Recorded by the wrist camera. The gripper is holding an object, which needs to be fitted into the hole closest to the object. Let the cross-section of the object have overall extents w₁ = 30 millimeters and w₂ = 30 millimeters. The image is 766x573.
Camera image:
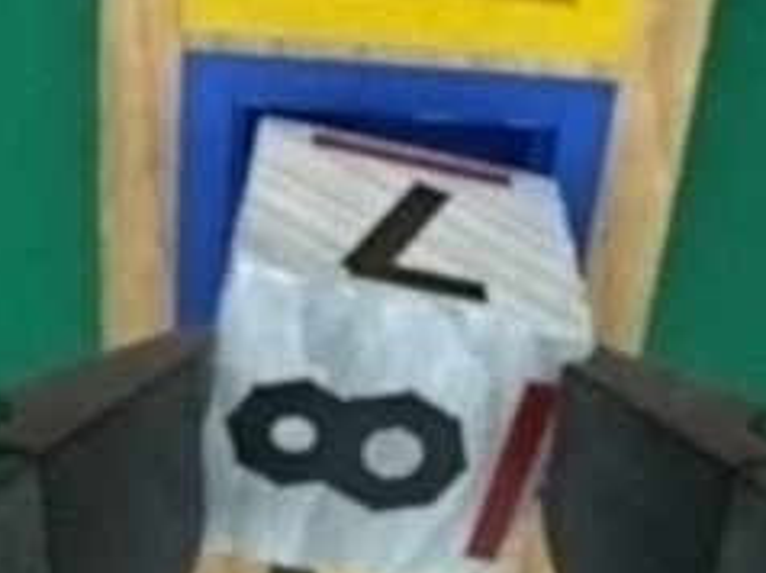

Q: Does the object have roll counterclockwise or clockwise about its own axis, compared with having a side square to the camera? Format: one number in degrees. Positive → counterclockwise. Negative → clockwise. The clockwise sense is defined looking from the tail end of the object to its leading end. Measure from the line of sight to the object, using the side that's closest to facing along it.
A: -14
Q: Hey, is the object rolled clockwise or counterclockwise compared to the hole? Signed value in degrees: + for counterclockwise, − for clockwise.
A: -9
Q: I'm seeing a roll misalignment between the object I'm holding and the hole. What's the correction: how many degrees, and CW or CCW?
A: 9° CCW
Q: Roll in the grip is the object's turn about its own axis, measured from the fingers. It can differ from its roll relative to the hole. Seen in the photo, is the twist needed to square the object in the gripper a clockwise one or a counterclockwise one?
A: It's a counterclockwise twist.
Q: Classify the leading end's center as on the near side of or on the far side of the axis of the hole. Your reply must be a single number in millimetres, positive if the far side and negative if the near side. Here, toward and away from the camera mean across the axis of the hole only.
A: -0.2
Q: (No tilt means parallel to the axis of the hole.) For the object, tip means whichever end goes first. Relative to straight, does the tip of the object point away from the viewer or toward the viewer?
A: away
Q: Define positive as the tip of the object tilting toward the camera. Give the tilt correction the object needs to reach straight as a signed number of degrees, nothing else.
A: 3
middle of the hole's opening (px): (382, 253)
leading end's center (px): (375, 276)
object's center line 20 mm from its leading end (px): (375, 384)
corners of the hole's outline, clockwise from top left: (236, 106), (554, 127), (512, 383), (226, 367)
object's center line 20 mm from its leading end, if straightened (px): (380, 392)
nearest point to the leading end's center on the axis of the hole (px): (383, 277)
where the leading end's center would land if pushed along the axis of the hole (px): (374, 251)
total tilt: 3°
